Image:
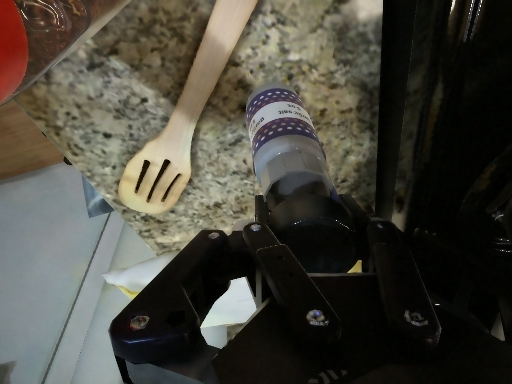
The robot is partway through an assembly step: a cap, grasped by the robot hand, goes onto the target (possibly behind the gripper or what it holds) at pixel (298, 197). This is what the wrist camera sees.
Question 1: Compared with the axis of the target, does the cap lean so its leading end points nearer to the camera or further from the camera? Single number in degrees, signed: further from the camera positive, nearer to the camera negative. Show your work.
If it were straight, the cap would be seen about 52° from end-on
It's seen about 41° from end-on
Its rear end leans 52 - 41 = 11° nearer to the camera, so its leading end points further from the camera
Answer: 11

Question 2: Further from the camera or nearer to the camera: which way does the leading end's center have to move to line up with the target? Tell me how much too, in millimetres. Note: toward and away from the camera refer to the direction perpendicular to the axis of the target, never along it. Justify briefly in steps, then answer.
Leading end at [306, 226], target at [298, 197]
Gap along the axis ≈ 13.8 mm
Pushed straight on, it lands at [301, 208]
Its miss has a component of 12.0 px further from the camera
Scale that way ≈ 1.2 px/mm
Offset = 12.0 / 1.2 = 10.0 mm
Answer: 10.0 mm nearer

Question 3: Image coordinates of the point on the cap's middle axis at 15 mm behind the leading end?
[312, 246]

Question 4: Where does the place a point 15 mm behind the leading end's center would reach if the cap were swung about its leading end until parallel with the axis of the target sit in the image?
[313, 249]

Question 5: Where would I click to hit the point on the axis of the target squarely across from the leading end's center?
[303, 215]
